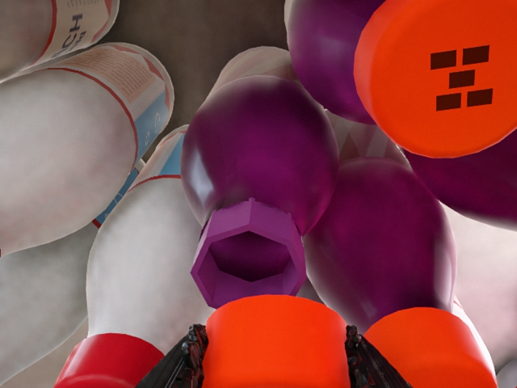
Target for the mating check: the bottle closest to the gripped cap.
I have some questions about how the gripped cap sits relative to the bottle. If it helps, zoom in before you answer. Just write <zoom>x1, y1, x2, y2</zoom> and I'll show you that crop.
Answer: <zoom>150, 98, 440, 388</zoom>
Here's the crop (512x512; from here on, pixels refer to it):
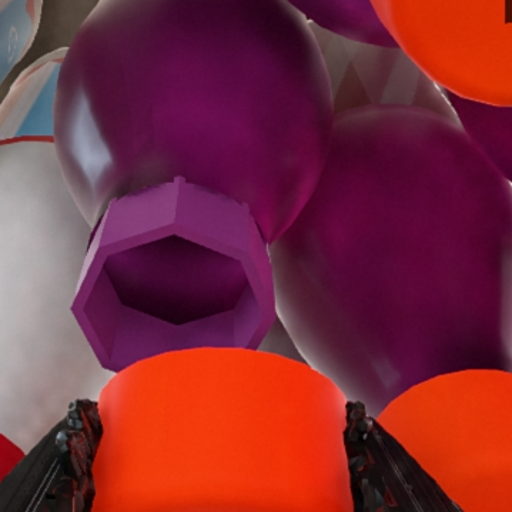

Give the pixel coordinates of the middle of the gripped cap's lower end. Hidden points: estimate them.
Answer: (222, 418)

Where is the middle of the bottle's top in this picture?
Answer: (172, 312)

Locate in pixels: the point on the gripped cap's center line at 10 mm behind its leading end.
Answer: (220, 501)

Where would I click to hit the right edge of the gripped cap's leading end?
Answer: (348, 424)

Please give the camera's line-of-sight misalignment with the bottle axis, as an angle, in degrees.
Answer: 36

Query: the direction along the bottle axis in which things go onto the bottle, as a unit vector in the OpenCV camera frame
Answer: [0.04, -0.44, 0.90]

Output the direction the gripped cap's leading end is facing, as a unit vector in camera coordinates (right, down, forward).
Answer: [0.04, -0.70, 0.71]

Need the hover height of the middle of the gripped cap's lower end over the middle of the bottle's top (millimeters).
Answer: 6.2

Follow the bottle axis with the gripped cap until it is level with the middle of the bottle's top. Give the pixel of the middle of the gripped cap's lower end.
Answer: (222, 383)

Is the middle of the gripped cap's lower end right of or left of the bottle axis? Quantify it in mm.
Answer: 6.5 mm right

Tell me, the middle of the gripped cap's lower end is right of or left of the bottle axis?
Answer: Right

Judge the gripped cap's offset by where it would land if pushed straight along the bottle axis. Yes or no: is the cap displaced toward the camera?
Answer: No

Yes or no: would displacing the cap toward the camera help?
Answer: Yes

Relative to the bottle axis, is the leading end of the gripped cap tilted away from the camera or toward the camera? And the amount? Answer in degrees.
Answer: 18 degrees toward

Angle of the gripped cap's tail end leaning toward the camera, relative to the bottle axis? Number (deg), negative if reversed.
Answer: -18

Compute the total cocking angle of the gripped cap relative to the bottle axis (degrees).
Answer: 18
